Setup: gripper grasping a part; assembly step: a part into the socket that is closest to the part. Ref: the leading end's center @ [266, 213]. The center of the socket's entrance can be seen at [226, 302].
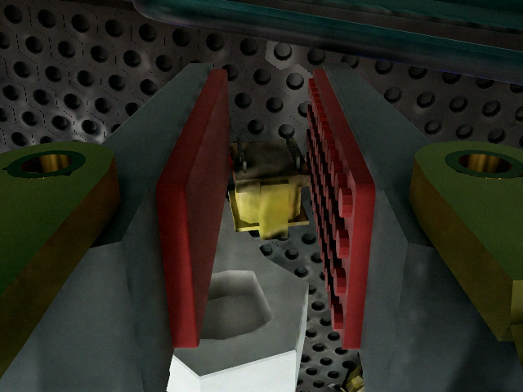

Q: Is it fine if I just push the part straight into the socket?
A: Not yet. Roll the part 9° counterclockwise, as seen from its tail end. Shift the part 10.5 mm left and 5.6 mm away from the camera. Then push it straight in.
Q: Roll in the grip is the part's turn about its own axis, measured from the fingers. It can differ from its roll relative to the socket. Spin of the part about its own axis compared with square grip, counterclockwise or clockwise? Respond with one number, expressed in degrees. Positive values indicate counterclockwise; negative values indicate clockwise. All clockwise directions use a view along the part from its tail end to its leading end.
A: +10
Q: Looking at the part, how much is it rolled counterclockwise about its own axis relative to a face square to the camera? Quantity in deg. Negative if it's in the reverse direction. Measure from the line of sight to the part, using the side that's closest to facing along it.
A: +10
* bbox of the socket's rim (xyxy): [181, 270, 272, 339]
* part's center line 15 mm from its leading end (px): [267, 153]
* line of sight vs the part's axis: 54°
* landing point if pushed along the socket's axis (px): [267, 316]
